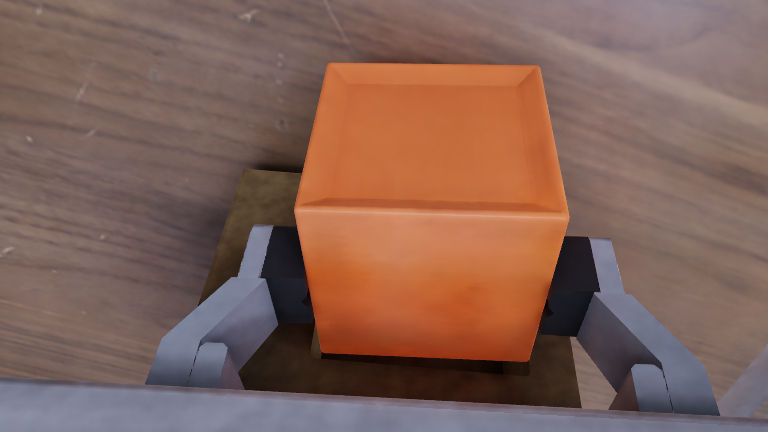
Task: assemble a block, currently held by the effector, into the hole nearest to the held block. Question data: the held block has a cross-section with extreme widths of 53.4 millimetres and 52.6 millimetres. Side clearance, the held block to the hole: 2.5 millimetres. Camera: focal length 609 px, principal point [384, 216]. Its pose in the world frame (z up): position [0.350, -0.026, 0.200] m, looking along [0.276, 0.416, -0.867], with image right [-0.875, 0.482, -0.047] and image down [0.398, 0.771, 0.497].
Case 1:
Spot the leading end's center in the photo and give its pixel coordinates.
[425, 277]
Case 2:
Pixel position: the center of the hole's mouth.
[422, 280]
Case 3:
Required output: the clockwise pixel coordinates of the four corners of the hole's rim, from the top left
[335, 202], [513, 217], [530, 376], [309, 357]
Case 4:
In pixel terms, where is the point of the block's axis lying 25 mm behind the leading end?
[428, 217]
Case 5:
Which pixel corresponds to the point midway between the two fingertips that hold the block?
[427, 243]
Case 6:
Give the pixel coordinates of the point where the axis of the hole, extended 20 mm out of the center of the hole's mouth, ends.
[429, 235]
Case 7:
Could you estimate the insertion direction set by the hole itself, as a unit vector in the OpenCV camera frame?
[-0.05, 0.68, 0.73]
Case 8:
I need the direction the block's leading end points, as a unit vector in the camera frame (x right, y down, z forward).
[0.03, 0.69, 0.73]
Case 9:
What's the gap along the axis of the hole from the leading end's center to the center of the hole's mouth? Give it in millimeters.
5.3 mm
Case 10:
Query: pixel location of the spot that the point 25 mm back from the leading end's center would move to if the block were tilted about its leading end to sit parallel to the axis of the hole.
[435, 217]
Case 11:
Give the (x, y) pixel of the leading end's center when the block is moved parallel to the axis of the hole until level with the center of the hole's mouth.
[423, 288]
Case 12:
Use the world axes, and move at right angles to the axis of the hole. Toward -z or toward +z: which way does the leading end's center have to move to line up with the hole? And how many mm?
2.9 mm -z
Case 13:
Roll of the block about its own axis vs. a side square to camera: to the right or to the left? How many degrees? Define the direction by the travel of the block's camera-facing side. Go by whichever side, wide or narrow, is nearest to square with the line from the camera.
1 deg right
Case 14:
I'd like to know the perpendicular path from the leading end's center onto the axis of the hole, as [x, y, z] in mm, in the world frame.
[0.0, -1.0, -2.9]
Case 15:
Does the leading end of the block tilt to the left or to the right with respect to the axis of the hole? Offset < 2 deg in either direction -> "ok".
Right
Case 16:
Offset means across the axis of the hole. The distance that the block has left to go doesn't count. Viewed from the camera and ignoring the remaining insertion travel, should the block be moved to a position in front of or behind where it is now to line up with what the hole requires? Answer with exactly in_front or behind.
behind
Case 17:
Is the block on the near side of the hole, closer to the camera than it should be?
Yes
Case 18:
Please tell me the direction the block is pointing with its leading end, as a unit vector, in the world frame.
[0.45, 0.84, -0.29]
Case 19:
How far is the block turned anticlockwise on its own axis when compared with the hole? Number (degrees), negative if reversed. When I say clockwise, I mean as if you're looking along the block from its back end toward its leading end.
0
